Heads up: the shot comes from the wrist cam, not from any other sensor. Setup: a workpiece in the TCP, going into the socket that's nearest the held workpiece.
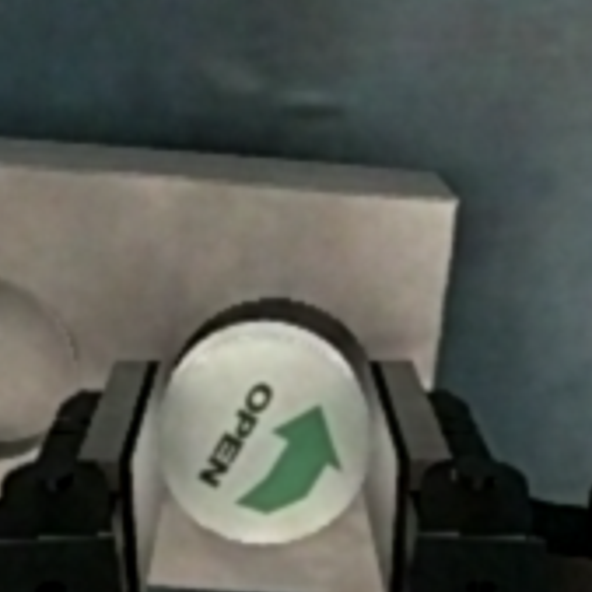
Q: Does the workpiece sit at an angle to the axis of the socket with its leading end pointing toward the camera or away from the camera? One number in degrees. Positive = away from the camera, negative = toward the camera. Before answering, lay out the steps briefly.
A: If it were straight, the workpiece would be seen about 24° from end-on
It's seen about 12° from end-on
Its back end leans 24 - 12 = 12° toward the camera, so its leading end points away from the camera
So: 12
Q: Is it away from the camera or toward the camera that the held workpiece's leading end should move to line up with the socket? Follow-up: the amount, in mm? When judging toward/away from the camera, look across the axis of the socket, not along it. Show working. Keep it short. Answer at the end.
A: Leading end at (263, 422), socket at (272, 395)
Gap along the axis ≈ 17.1 mm
Pushed straight in, it lands at (263, 381)
Its miss has a component of 14.3 px toward the camera
Scale that way ≈ 5.34 px/mm
Offset = 14.3 / 5.34 = 2.7 mm
So: Away, 2.7 mm
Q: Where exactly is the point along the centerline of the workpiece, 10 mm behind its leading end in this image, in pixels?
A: (264, 436)
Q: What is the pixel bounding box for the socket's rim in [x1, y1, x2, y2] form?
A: [171, 298, 374, 485]
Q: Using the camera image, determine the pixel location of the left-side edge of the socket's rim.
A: (170, 397)
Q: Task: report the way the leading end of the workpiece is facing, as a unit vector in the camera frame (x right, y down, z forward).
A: [-0.04, -0.03, 1.00]
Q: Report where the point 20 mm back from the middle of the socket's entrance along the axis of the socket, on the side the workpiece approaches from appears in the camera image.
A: (274, 445)
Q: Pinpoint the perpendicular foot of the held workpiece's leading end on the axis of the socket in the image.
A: (274, 437)
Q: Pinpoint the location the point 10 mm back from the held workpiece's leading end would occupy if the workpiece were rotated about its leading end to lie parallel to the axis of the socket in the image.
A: (264, 450)
